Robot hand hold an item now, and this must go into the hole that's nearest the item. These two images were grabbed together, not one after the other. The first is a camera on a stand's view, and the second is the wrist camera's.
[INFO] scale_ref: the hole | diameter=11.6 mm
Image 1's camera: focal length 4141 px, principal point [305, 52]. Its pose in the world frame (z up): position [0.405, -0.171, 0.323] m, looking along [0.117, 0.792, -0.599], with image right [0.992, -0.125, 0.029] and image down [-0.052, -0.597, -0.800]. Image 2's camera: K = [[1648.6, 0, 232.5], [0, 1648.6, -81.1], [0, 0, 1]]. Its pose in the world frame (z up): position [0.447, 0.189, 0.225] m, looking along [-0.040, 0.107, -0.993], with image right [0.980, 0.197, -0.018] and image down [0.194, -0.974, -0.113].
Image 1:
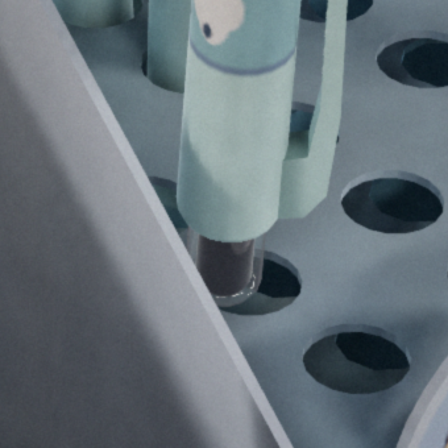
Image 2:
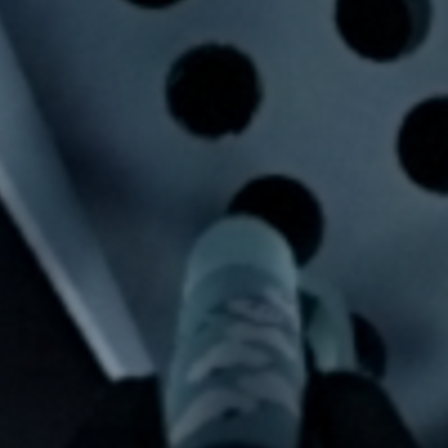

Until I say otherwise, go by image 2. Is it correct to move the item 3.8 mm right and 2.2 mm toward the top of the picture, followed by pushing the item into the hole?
No. Tilt the item's rear end 6° toward the top of the picture, pivoting on its leading end. Then make that move, and guide it straight in.
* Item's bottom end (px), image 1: [222, 285]
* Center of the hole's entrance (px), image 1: [248, 282]
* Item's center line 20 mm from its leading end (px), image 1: [233, 154]
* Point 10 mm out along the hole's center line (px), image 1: [250, 211]
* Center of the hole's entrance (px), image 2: [274, 225]
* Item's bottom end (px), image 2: [241, 246]
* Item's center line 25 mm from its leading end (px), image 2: [240, 295]
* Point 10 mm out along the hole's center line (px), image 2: [275, 231]
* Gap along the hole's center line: 2.2 mm
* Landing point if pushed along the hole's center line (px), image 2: [242, 244]
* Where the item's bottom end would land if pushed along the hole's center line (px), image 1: [222, 301]
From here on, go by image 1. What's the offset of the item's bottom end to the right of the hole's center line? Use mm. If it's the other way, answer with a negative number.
-2.9
